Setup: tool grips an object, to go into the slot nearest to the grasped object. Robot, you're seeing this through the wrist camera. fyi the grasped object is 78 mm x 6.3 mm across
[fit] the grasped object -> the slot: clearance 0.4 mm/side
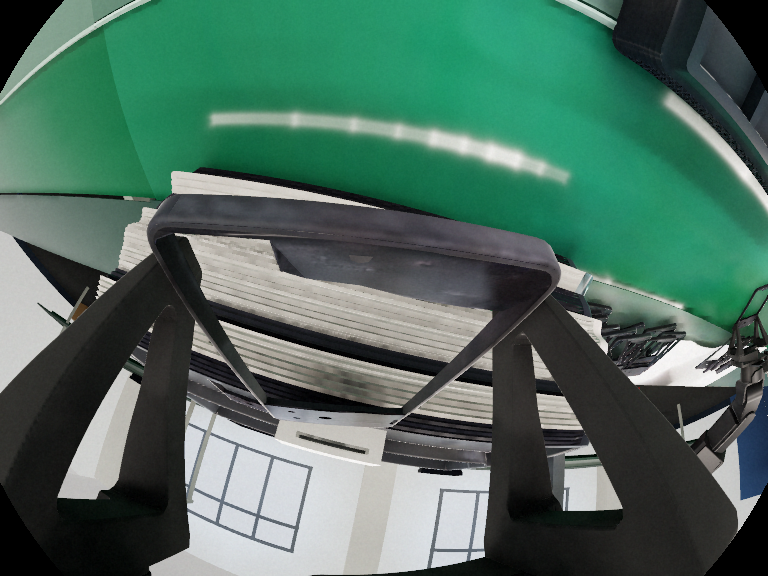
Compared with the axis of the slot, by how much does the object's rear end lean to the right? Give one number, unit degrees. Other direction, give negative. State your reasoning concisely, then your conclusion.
Leading end at (332,421)
50 mm back along its center line: (335,405)
If it were straight, that would be at (334,405)
The difference has a component of 0.3 px to the right
At about 1.99 px/mm, that's 0.3 / 1.99 = 0.2 mm
Its rear end leans asin(0.2 / 50) = 0° that way
=> 0

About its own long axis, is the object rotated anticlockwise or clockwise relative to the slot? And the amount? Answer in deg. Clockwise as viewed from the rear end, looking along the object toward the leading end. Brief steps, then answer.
Across its leading end, its midline runs from (279,415) to (385,423)
Matched to the slot, that would run from (281,406) to (384,432)
So it's rolled about 11° anticlockwise
=> Anticlockwise, 11°

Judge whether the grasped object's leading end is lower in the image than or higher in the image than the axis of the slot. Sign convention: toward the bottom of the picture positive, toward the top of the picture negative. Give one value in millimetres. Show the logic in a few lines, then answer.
Leading end at (332,421), slot at (332,443)
Gap along the axis ≈ 124.6 mm
Pushed straight in, it lands at (330,439)
Its miss has a component of 4.1 px toward the top of the picture
Scale that way ≈ 0.91 px/mm
Offset = 4.1 / 0.91 = 4.5 mm
=> -4.5

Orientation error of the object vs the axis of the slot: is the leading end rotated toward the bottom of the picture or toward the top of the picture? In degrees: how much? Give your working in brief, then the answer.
Leading end at (332,421)
50 mm back along its center line: (335,405)
If it were straight, that would be at (334,405)
The difference has a component of 0.1 px toward the bottom of the picture
At about 1.9 px/mm, that's 0.1 / 1.9 = 0.1 mm
Its rear end leans asin(0.1 / 50) = 0° that way
=> 0°

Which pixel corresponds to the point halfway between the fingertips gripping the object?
(353,267)

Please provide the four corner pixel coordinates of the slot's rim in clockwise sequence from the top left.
(296,430), (369,448), (368,455), (295,436)

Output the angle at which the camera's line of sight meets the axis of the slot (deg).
5°

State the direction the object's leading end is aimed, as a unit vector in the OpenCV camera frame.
[-0.18, 0.57, 0.80]
